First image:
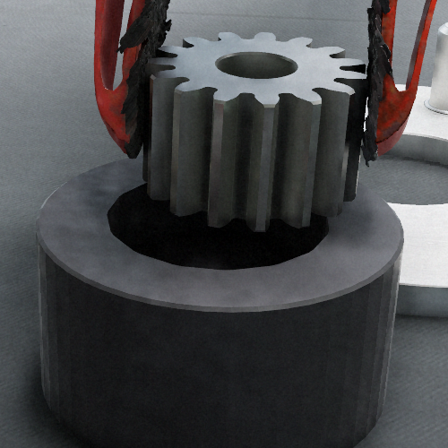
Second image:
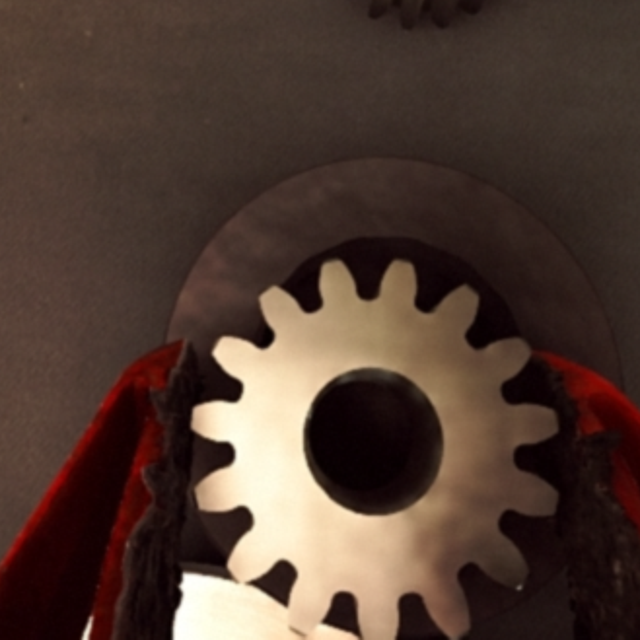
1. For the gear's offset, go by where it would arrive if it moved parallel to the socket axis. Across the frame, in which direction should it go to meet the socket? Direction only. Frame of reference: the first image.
left
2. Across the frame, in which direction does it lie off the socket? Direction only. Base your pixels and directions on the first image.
right
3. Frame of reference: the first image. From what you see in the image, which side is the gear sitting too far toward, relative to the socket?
The right
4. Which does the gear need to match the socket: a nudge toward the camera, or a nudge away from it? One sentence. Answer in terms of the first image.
It needs a nudge toward the camera.
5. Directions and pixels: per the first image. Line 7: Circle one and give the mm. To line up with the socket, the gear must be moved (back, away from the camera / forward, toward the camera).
Forward, toward the camera, 8 mm
